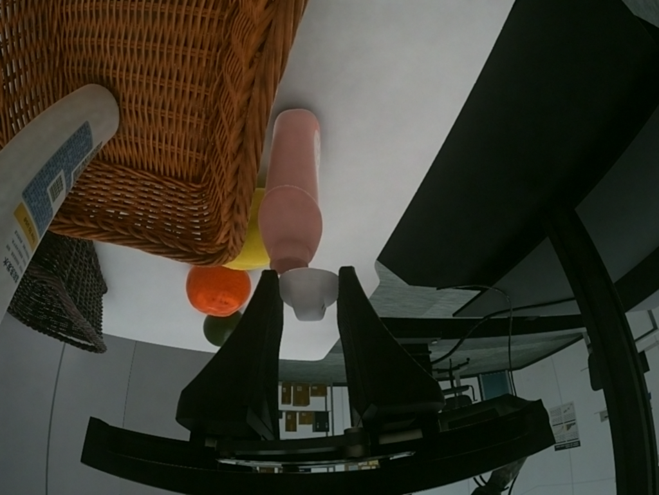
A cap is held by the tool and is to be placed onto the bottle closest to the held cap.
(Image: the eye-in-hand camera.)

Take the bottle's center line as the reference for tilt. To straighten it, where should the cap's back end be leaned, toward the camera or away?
It should be leaned toward the camera.
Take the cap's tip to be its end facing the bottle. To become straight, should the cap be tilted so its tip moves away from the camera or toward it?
It should be tilted so its tip moves away from the camera.
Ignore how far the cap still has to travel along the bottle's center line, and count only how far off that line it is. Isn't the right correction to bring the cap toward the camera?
No
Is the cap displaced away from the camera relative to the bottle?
No
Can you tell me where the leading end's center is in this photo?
(309, 279)
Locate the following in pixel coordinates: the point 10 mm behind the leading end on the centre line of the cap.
(309, 299)
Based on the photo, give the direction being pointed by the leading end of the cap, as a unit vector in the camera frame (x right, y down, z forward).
[-0.02, -0.88, 0.47]
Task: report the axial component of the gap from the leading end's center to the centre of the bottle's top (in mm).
8
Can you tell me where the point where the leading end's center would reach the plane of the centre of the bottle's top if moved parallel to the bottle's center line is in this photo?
(309, 264)
